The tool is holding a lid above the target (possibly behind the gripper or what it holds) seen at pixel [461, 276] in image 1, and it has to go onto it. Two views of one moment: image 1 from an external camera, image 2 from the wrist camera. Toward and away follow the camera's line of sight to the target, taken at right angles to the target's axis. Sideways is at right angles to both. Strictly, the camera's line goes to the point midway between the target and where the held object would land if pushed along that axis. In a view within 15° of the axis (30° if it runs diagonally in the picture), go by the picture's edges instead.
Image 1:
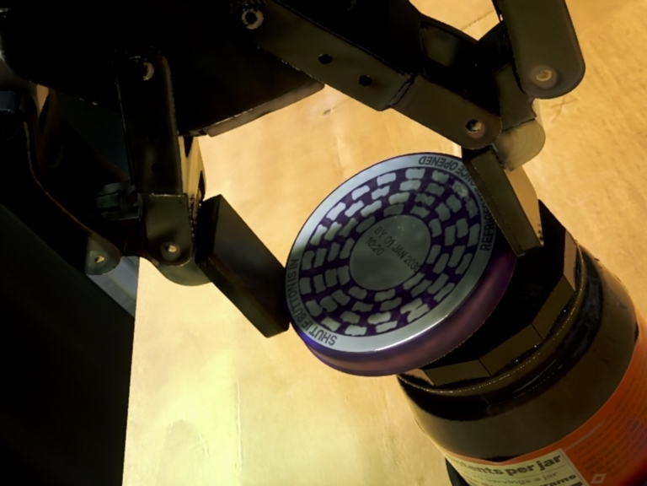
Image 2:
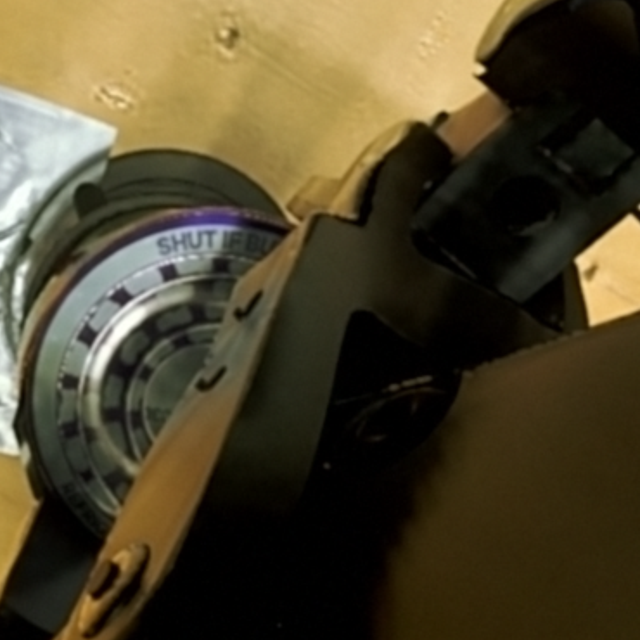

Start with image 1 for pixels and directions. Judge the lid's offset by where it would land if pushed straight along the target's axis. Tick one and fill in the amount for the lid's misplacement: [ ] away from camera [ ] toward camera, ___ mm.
Away from camera, 6.2 mm
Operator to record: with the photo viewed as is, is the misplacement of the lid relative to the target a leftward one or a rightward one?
Leftward
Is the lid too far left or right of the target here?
left
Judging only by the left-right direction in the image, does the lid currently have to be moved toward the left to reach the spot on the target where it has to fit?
No
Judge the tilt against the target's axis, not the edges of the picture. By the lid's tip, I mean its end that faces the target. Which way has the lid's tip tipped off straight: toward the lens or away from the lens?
Away from the lens, by 8°.
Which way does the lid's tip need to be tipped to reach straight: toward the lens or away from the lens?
Toward the lens, by 8°.
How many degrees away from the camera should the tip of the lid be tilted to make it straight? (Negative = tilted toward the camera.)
-8°
